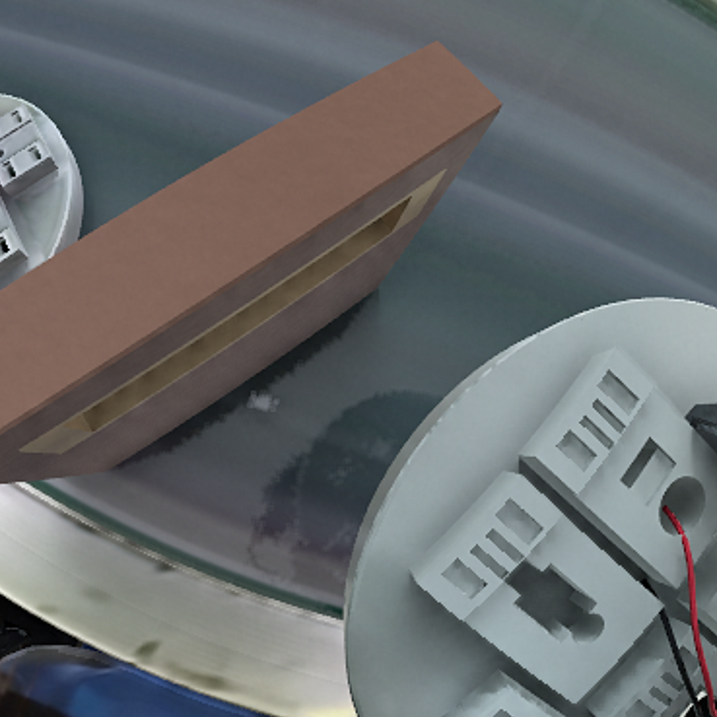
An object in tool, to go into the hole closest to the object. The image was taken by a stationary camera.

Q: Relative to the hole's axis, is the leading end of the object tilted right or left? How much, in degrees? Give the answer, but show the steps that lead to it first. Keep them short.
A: Leading end at [440, 407]
50 mm back along its center line: [626, 577]
If it were straight, that would be at [591, 600]
The difference has a component of 40.4 px right
At about 5.58 px/mm, that's 40.4 / 5.58 = 7.2 mm
Its back end leans asin(7.2 / 50) = 8° that way, so its leading end points left
So: 8 degrees left
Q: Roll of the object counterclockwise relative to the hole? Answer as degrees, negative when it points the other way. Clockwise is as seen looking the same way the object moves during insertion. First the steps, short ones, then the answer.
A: Across its leading end, its midline runs from [388, 461] to [487, 354]
Matched to the hole, that would run from [390, 461] to [484, 356]
So it's rolled about 8° counterclockwise
So: 8
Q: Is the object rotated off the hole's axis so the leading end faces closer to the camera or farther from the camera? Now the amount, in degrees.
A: 3 degrees farther
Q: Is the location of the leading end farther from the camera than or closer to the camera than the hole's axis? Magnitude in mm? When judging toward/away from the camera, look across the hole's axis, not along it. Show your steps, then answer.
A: Leading end at [440, 407], hole at [248, 319]
Gap along the axis ≈ 31.8 mm
Pushed straight in, it lands at [325, 261]
Its miss has a component of 1.4 px closer to the camera
Scale that way ≈ 1.19 px/mm
Offset = 1.4 / 1.19 = 1.2 mm
So: 1.2 mm closer
